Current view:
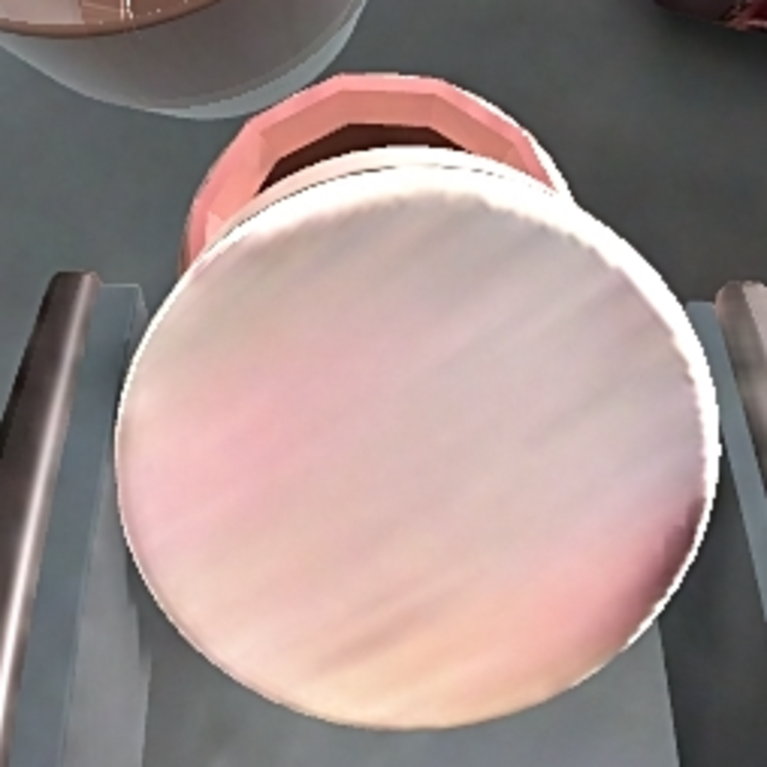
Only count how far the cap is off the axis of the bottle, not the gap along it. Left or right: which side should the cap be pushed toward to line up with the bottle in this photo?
left
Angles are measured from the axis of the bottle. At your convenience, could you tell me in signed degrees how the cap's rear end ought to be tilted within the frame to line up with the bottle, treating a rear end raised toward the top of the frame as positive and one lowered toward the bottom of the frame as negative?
+16°
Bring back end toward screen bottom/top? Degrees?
Toward screen top, 16°
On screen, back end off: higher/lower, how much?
Lower, 16°
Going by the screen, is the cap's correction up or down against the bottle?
The correction is up on the screen.
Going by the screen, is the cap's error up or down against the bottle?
The error is down on the screen.
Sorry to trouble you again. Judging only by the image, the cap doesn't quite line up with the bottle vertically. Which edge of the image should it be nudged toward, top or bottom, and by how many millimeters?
Top, 11.2 mm
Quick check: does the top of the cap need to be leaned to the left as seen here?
Yes.
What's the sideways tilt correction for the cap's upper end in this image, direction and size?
Left, 3°
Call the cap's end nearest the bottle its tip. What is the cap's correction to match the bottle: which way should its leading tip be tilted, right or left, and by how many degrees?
Right, 3 degrees
